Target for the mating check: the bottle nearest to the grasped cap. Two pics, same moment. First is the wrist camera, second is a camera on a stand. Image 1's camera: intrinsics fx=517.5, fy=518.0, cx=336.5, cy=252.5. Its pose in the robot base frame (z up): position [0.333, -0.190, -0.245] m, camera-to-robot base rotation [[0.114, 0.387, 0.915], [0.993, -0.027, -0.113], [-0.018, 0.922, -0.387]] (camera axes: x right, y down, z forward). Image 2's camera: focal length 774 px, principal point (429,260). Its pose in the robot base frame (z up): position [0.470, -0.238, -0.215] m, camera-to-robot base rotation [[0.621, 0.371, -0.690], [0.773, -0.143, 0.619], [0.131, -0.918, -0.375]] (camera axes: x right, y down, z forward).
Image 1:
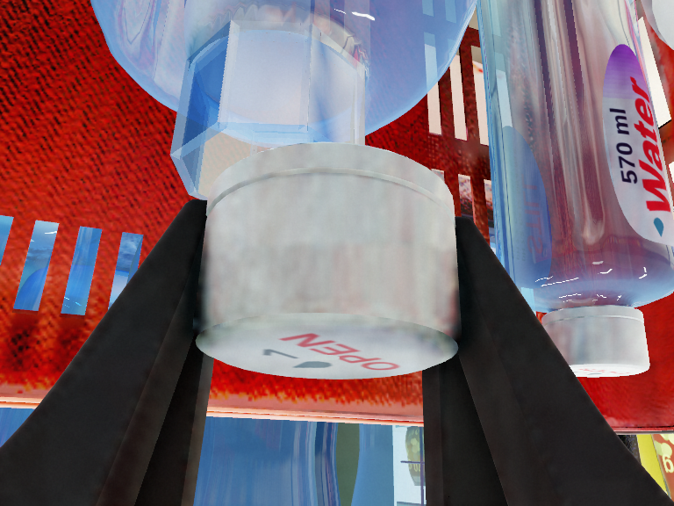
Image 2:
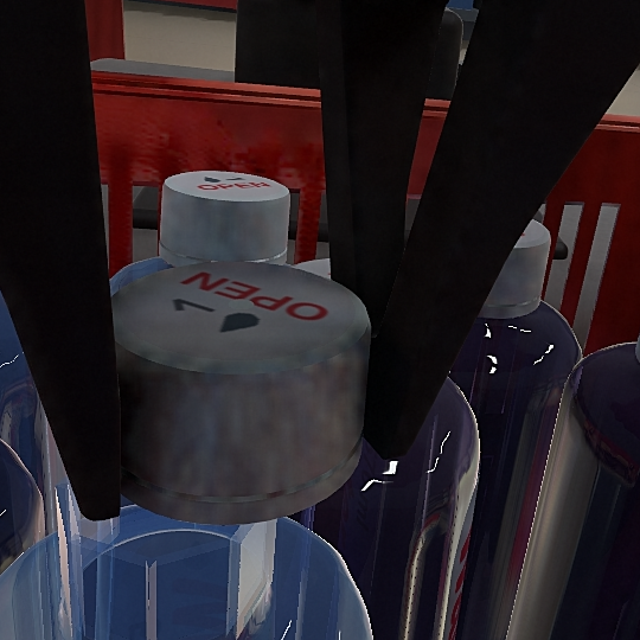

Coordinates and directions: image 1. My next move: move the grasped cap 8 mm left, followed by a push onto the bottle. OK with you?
Yes. It's already straight, so go ahead.

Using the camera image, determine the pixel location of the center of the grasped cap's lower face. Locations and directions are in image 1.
(331,212)

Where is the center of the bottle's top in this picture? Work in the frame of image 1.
(271,179)

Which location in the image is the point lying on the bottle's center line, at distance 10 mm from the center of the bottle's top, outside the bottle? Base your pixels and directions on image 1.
(265,246)

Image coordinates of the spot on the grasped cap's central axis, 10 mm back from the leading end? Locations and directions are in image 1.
(329,281)

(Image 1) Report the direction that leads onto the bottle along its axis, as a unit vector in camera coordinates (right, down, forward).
[0.02, -0.92, 0.39]

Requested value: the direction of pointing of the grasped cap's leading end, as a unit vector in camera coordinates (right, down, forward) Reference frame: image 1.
[0.02, -0.91, 0.41]

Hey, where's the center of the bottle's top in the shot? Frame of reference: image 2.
(169,486)

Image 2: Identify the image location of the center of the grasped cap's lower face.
(236,442)

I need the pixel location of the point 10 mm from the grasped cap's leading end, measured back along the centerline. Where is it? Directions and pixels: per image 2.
(238,374)

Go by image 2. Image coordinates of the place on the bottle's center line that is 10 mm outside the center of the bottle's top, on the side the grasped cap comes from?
(170,419)

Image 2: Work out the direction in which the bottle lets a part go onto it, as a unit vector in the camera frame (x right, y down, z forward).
[-0.13, 0.92, 0.38]

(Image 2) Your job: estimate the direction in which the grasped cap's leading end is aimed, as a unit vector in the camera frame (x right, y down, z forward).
[-0.12, 0.93, 0.36]

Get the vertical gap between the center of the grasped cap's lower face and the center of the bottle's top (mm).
5

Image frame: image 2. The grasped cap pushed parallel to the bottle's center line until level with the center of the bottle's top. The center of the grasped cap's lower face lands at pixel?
(235,472)

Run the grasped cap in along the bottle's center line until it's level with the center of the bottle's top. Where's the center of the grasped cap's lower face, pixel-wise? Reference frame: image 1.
(331,181)

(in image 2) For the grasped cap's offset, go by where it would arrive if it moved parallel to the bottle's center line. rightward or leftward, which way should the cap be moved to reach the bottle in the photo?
leftward

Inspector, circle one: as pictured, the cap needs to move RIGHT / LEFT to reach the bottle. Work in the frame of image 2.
Left
